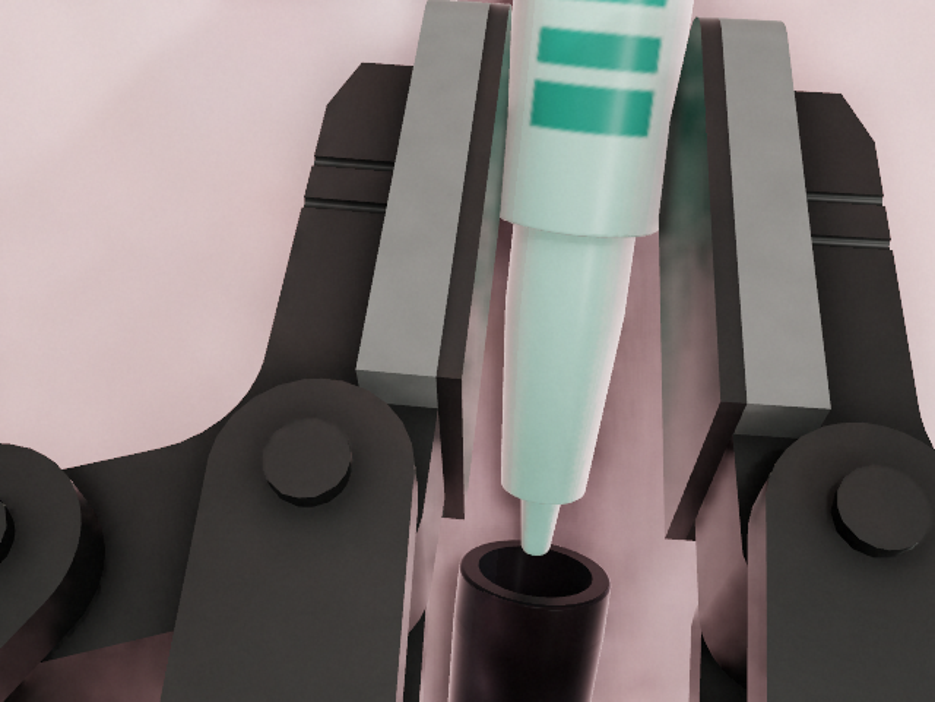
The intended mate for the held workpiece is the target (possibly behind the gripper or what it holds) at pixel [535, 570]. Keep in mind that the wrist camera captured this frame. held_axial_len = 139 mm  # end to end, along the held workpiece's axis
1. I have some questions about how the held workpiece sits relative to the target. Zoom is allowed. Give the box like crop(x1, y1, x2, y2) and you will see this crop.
crop(420, 330, 780, 690)
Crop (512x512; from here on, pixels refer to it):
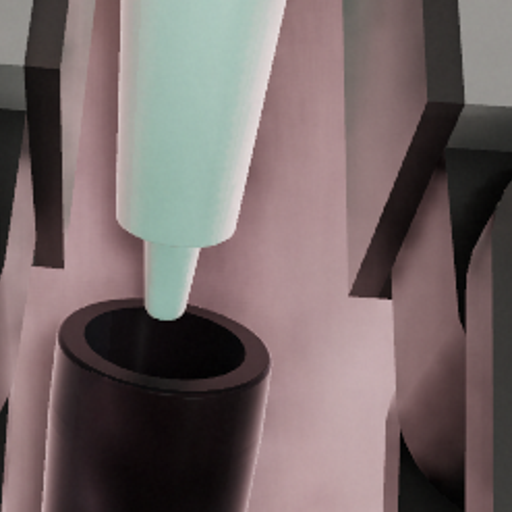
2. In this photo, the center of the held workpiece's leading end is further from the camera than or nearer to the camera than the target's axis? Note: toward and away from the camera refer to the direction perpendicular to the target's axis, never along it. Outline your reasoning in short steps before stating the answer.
Leading end at [163, 315], target at [164, 341]
Gap along the axis ≈ 0.8 mm
Pushed straight in, it lands at [162, 324]
Its miss has a component of 16.8 px further from the camera
Scale that way ≈ 5.54 px/mm
Offset = 16.8 / 5.54 = 3.0 mm
Answer: further
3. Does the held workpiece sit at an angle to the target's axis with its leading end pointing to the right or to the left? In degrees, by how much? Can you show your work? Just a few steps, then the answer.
Leading end at [163, 315]
20 mm back along its center line: [193, 70]
If it were straight, that would be at [196, 63]
The difference has a component of 1.4 px to the left
At about 13.72 px/mm, that's 1.4 / 13.72 = 0.1 mm
Its back end leans asin(0.1 / 20) = 0° that way
Answer: 0°
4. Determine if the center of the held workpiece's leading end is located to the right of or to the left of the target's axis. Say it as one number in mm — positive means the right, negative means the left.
-0.3
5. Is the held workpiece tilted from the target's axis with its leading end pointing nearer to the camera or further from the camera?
further
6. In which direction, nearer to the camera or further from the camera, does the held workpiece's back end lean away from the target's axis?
nearer
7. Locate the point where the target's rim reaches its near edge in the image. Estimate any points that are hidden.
[159, 378]
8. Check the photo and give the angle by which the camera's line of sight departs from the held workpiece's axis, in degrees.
61
